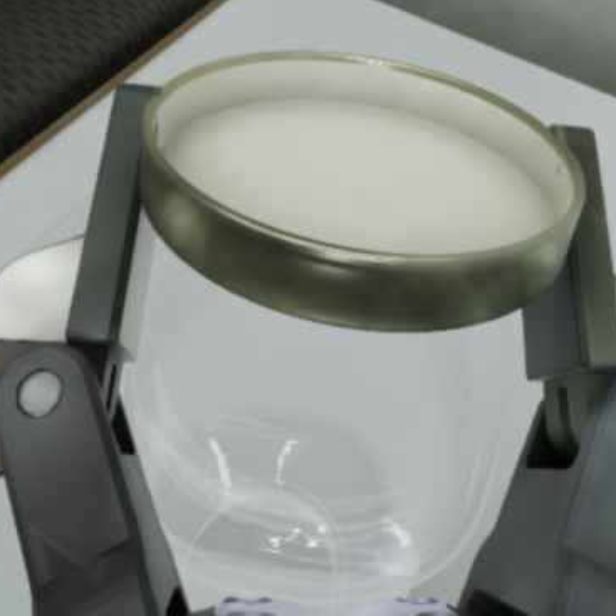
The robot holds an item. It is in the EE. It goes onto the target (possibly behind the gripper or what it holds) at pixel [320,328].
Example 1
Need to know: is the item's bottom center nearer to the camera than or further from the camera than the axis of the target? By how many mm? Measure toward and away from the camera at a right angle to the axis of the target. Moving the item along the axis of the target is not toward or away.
Nearer, 4 mm

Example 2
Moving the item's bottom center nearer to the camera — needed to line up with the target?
No

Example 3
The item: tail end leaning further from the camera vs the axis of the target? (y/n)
Yes

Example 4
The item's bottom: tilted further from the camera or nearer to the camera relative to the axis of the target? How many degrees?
Nearer, 18°
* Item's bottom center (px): [355, 190]
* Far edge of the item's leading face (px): [377, 110]
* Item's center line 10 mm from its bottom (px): [365, 133]
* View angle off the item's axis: 60°
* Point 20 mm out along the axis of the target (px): [334, 271]
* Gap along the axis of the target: 47 mm
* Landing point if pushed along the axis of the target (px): [317, 345]
